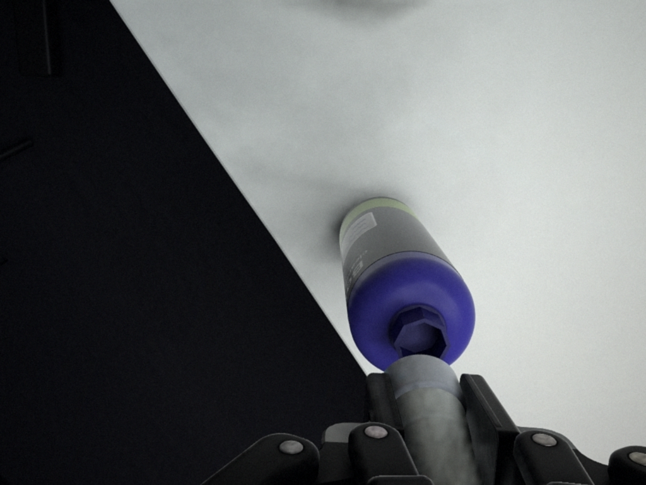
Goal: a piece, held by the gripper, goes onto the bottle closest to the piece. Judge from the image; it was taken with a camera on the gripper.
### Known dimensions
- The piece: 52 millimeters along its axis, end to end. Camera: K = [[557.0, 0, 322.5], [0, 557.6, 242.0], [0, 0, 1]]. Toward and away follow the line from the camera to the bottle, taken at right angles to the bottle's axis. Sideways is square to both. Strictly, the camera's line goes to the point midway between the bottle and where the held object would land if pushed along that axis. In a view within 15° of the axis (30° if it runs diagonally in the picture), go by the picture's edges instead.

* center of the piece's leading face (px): (417, 388)
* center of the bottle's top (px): (422, 344)
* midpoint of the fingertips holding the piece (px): (421, 403)
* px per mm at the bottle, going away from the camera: 2.6
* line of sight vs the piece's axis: 37°
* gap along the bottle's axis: 24 mm
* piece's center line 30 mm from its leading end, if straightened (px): (436, 448)
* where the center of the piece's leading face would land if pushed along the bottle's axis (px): (406, 353)
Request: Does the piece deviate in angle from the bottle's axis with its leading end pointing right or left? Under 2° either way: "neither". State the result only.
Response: right
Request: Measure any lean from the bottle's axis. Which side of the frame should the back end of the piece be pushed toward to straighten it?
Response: Right
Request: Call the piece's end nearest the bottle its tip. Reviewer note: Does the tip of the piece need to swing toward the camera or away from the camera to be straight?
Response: The tip needs to swing 5° away from the camera.
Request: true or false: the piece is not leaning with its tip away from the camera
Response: true
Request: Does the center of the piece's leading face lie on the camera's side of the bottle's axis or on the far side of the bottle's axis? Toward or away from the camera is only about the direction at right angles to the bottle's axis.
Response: far side
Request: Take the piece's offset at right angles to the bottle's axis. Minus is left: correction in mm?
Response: 6 mm
